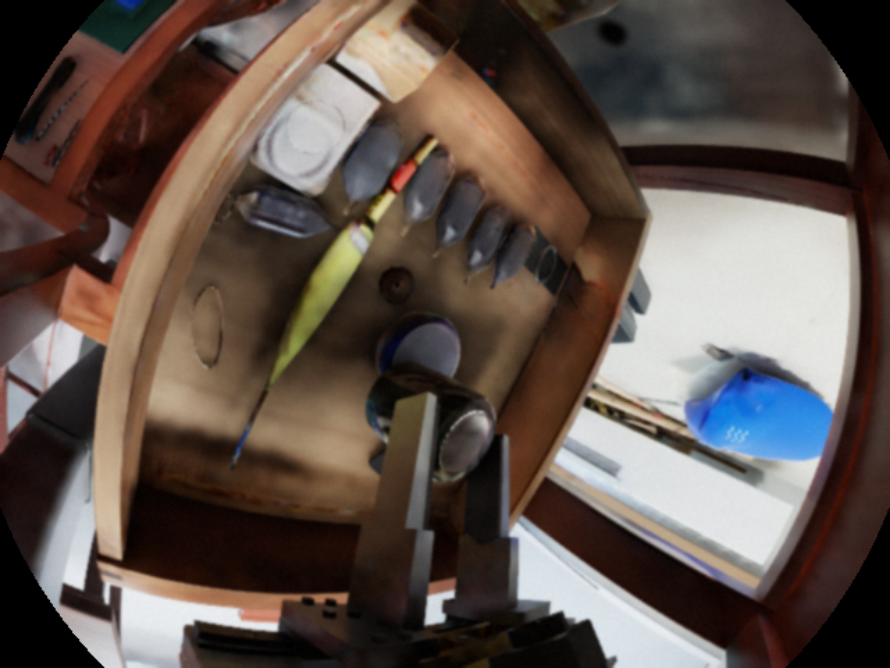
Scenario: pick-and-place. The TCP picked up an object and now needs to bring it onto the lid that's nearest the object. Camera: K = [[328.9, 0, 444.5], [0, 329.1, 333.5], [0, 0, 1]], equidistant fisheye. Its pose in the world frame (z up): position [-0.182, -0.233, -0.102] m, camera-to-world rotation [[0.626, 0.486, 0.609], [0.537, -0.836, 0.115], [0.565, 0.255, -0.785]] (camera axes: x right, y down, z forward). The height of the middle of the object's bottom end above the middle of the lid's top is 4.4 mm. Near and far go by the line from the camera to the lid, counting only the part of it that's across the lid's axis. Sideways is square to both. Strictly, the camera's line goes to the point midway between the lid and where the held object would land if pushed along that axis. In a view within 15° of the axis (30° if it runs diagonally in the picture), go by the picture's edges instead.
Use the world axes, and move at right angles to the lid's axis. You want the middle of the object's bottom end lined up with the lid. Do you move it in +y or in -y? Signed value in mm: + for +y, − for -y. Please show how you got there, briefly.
Move down in the image ≈ -23.5 mm, along [-0.09, -1.00, 0.00]
Move away from the camera ≈ 3.5 mm, along [1.00, -0.09, 0.00]
y: -23.5 × -1.0 + 3.5 × -0.09 = 23.2 mm
Answer: 23.2
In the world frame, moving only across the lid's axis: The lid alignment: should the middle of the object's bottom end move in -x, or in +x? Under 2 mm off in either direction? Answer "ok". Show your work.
Move down in the image ≈ -23.5 mm, along [-0.09, -1.00, 0.00]
Move away from the camera ≈ 3.5 mm, along [1.00, -0.09, 0.00]
x: -23.5 × -0.09 + 3.5 × 1.0 = 5.6 mm
Answer: +x
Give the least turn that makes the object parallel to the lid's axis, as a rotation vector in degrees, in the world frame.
[7, 1, 0]
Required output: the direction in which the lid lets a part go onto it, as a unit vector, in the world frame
[0.00, 0.00, -1.00]
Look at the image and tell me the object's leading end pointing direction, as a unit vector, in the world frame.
[0.01, -0.12, -0.99]
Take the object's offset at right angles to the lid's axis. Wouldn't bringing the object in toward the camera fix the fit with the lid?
No
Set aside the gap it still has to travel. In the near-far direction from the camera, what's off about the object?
It's too near the camera.
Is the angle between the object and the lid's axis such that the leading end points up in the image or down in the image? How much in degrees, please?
Down, 7°
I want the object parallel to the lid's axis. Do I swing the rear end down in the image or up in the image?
Down
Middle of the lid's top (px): [426, 360]
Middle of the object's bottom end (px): [398, 397]
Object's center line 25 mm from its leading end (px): [427, 415]
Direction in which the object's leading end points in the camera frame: [-0.62, -0.15, 0.77]
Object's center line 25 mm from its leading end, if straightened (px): [424, 421]
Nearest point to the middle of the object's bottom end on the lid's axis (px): [431, 362]
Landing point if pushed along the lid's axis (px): [393, 394]
